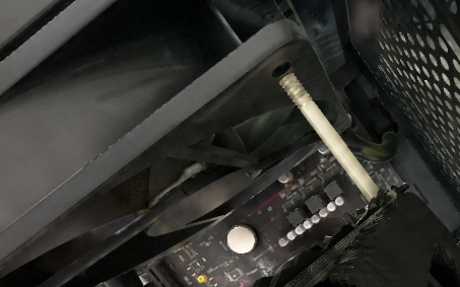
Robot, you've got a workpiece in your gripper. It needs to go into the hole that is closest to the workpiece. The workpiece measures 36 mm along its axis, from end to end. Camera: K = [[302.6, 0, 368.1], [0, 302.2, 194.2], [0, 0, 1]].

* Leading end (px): (285, 77)
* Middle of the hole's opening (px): (281, 69)
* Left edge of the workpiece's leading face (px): (278, 82)
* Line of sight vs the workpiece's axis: 70.3°

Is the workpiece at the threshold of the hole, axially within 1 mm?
Yes
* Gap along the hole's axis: 0.4 mm
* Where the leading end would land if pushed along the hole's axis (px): (284, 75)
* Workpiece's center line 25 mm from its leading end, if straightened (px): (361, 181)
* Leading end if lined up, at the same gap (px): (283, 71)

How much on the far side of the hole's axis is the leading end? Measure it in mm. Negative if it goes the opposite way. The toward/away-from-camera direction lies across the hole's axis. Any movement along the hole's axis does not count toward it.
2.9

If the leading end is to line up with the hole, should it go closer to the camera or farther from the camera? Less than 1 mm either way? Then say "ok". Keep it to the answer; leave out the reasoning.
Closer

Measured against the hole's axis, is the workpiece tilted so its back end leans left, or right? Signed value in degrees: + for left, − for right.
-0.7
